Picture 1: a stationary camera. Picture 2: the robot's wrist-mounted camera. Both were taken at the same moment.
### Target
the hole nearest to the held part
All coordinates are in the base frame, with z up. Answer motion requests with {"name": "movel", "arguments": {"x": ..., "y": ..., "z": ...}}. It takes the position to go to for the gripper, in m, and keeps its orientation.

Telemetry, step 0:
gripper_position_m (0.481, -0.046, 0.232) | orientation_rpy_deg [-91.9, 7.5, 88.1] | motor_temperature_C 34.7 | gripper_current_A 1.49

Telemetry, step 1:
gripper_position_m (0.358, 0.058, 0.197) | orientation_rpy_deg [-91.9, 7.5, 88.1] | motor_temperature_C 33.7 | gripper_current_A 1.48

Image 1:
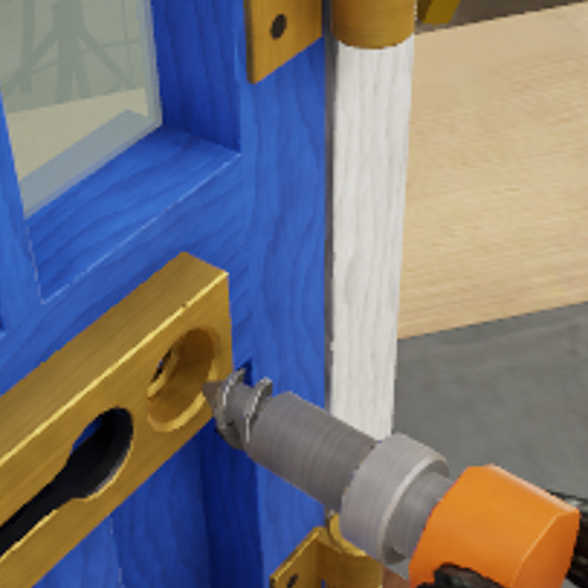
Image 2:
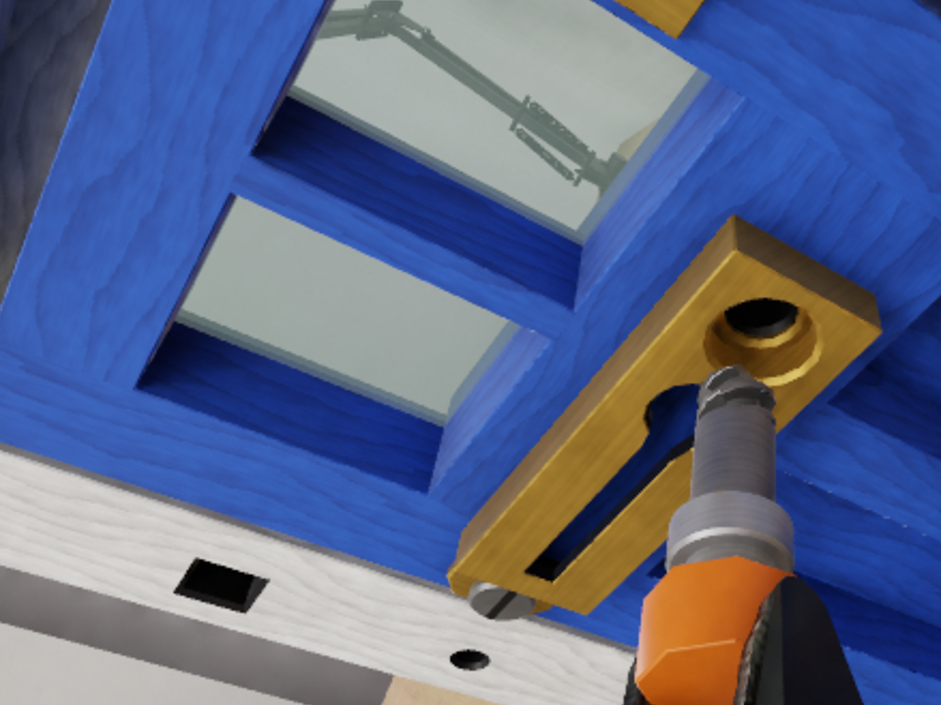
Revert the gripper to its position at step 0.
{"name": "movel", "arguments": {"x": 0.481, "y": -0.046, "z": 0.232}}
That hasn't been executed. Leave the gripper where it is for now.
{"name": "movel", "arguments": {"x": 0.358, "y": 0.058, "z": 0.197}}
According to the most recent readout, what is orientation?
[-91.9, 7.5, 88.1]
